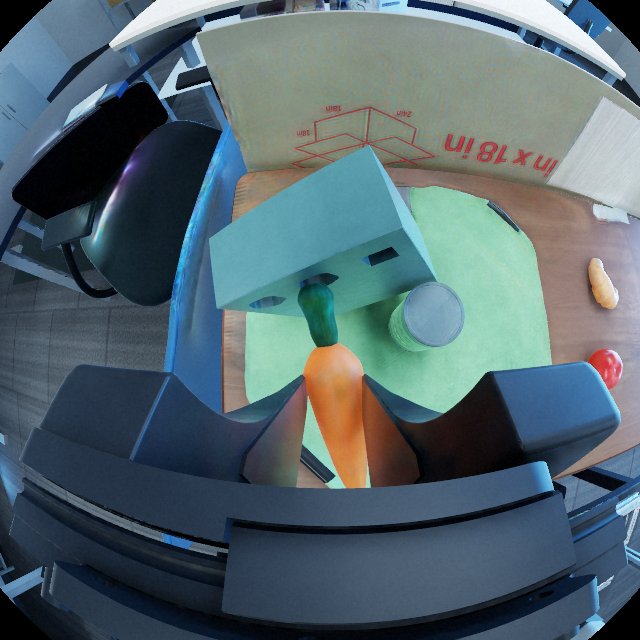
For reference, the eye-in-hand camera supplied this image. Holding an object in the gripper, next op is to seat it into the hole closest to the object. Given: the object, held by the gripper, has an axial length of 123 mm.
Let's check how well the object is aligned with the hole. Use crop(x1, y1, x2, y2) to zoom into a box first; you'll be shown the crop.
crop(200, 270, 370, 440)
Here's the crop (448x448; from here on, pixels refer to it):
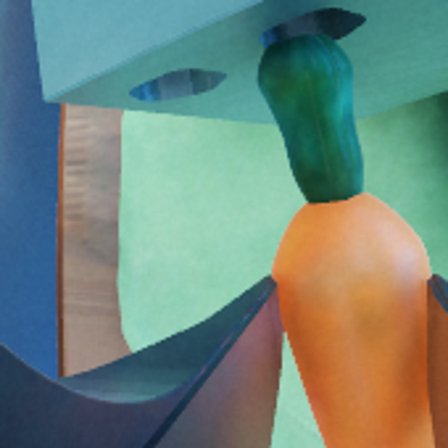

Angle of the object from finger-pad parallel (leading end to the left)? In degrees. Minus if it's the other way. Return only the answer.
13

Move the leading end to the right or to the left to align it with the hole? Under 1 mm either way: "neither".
right

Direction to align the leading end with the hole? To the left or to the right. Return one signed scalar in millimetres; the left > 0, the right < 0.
-3.5

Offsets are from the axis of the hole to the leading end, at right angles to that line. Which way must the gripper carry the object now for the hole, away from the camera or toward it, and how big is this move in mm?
Away from the camera, 3.6 mm.

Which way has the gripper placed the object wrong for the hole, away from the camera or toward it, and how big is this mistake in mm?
Toward the camera, 3.6 mm.

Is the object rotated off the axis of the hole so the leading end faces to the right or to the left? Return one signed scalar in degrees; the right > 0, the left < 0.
0

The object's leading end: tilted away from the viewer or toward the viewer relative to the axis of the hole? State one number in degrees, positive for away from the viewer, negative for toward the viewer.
-12

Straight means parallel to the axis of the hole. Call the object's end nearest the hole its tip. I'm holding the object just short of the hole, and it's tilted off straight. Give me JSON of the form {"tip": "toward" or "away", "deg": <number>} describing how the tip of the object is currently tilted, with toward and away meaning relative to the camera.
{"tip": "toward", "deg": 12}

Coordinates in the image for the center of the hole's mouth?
[312, 30]

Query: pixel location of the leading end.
[294, 37]

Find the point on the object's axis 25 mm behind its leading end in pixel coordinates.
[326, 171]

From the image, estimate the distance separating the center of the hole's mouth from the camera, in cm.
14.1 cm

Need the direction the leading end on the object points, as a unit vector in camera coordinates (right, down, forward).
[-0.23, -0.97, -0.04]

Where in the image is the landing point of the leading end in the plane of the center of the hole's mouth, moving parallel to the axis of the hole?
[292, 28]
